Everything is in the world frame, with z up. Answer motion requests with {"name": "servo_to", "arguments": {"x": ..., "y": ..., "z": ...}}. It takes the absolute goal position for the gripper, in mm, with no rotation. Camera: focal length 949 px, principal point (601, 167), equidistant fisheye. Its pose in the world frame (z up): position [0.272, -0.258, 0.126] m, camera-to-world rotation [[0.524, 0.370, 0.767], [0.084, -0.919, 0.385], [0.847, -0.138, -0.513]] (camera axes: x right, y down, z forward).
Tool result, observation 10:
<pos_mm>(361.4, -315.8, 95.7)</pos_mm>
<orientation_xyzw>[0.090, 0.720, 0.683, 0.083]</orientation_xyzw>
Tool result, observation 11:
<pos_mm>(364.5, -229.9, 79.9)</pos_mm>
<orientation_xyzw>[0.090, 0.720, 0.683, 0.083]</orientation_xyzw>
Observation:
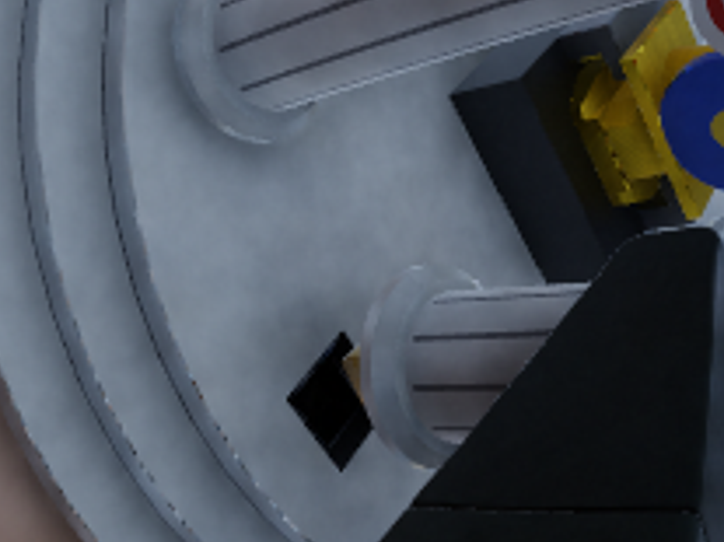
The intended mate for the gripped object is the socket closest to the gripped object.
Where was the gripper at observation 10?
(361.4, -315.8, 95.7)

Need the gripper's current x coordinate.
364.5 mm

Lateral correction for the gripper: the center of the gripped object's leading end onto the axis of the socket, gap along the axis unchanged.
{"name": "servo_to", "arguments": {"x": 369.7, "y": -233.8, "z": 79.9}}
